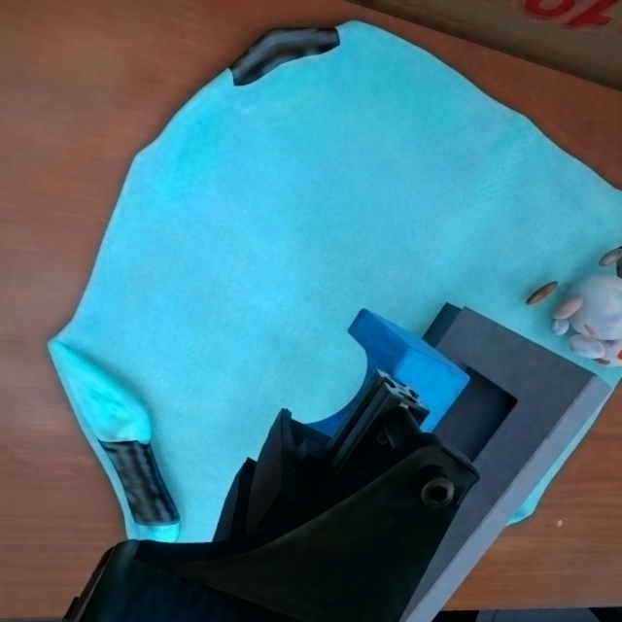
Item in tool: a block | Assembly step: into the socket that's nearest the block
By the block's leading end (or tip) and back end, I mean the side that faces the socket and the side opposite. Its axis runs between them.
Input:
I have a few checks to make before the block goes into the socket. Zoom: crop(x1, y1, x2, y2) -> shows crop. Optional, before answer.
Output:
crop(220, 270, 570, 620)
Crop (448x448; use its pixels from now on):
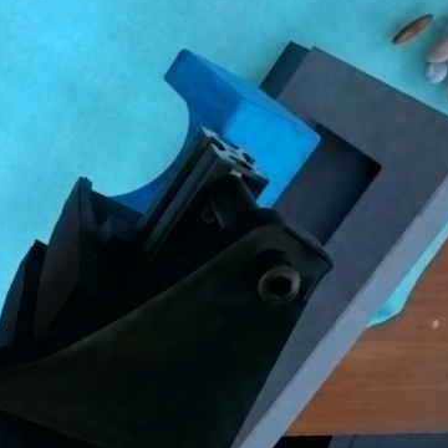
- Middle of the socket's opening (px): [280, 217]
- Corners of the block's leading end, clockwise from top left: [253, 83], [324, 138], [189, 318], [144, 239]
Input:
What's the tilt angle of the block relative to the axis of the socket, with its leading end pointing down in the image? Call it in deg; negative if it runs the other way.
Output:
0
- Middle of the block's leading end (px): [223, 195]
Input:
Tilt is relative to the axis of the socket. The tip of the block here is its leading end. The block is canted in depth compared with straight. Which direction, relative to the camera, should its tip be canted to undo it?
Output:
Away from the camera
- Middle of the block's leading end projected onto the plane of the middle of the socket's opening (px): [280, 215]
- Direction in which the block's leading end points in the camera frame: [0.77, 0.38, 0.52]
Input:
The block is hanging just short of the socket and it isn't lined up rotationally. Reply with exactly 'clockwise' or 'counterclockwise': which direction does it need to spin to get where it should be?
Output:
counterclockwise
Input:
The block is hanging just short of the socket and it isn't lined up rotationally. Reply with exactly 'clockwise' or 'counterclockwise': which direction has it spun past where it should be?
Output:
clockwise
